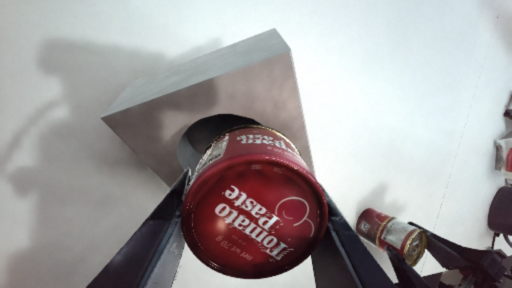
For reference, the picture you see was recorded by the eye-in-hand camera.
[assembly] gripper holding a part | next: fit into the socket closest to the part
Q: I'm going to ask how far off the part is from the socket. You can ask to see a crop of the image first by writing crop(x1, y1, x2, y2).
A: crop(140, 48, 380, 288)
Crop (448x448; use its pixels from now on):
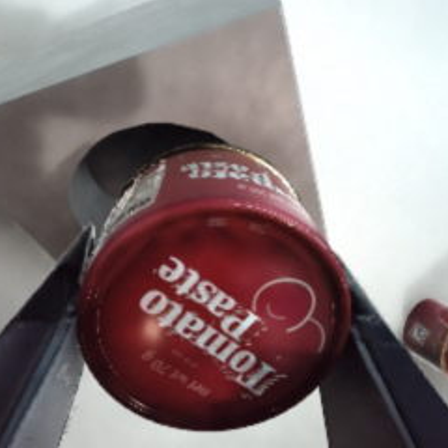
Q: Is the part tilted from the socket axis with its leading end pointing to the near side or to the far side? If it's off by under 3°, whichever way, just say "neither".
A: far side
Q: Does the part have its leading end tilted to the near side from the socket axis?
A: no
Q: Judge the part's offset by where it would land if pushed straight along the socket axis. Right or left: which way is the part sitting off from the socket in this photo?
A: right
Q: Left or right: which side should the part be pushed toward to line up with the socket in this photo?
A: left
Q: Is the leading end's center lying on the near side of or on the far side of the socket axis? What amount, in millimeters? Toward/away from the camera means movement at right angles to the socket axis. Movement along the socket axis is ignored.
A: 1 mm to the far side
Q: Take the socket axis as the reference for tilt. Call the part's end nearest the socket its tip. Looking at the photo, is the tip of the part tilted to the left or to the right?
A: To the right.
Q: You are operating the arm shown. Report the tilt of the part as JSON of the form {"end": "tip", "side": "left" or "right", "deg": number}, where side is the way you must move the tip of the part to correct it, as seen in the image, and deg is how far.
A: {"end": "tip", "side": "left", "deg": 2}
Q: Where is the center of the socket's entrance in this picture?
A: (167, 203)
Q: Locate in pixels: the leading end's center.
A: (208, 237)
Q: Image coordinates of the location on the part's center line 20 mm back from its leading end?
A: (211, 276)
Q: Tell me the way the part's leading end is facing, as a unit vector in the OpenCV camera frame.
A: [-0.05, -0.30, 0.95]
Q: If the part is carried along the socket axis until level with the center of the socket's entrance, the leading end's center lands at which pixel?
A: (205, 203)
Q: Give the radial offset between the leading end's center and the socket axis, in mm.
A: 12
